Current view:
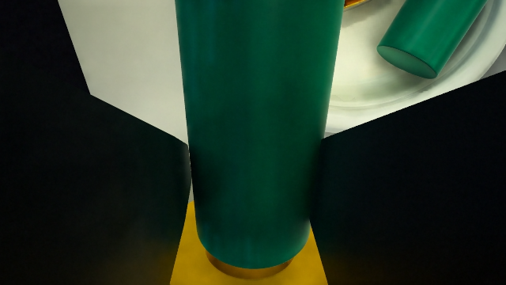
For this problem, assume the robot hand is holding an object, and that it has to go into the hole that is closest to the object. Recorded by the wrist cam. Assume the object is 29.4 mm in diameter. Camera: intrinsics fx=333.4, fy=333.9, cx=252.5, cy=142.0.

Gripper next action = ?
Tilt the object's rear end 4.7 deg farther from the camera, pivoting on its leading end. Shift the object 21 mm farther from the camera. Then slide it straight in.
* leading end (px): [253, 222]
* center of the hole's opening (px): [250, 242]
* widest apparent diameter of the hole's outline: 92 px
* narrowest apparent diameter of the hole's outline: 66 px
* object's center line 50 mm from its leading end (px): [258, 24]
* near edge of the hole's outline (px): [249, 279]
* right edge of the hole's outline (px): [296, 243]
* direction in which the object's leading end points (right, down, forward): [-0.02, 0.85, 0.52]
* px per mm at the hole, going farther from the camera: 2.0
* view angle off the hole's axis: 46.8 deg
